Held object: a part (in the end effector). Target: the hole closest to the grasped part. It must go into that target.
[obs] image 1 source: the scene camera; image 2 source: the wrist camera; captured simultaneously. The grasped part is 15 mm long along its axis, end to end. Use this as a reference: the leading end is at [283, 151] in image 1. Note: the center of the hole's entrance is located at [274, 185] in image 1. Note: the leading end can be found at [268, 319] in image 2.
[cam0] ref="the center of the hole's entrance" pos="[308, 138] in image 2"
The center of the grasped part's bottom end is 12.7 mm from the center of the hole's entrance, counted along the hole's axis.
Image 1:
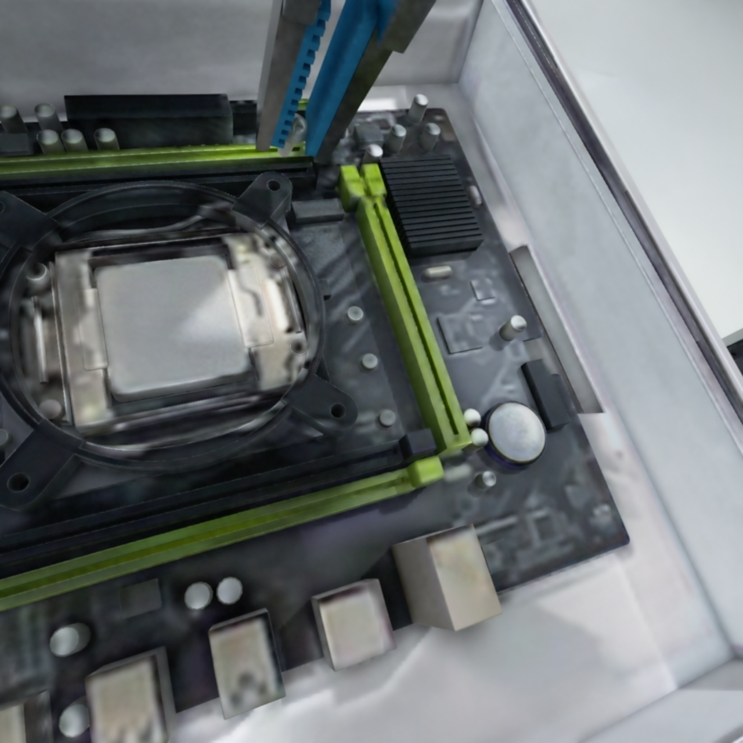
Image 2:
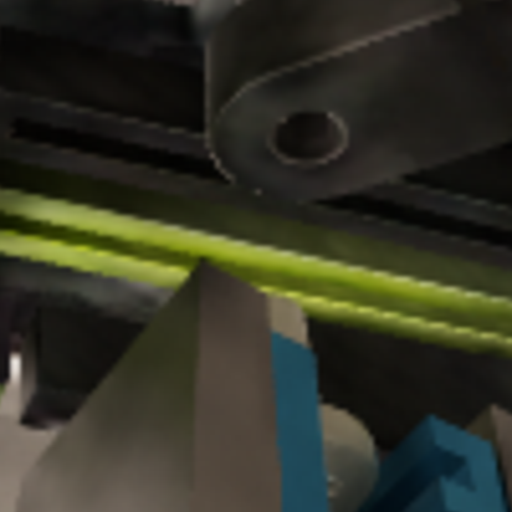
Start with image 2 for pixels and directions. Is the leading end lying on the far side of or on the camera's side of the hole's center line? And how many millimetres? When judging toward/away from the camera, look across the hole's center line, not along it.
far side, 0.5 mm
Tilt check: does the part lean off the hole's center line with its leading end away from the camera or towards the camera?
away
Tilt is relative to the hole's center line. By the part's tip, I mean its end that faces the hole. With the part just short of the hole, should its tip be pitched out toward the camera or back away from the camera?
Out toward the camera
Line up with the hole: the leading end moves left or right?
right
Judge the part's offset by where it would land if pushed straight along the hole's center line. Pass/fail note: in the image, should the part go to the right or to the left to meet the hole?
To the right
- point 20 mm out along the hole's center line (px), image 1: [278, 138]
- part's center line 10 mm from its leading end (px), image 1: [290, 134]
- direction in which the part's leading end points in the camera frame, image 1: [-0.36, 0.10, 0.93]
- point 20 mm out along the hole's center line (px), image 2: [334, 422]
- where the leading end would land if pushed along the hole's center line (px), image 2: [256, 148]
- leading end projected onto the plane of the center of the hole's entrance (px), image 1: [280, 180]
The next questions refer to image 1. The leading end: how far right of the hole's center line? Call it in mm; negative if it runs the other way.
2.0
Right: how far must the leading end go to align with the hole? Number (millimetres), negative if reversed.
-2.0
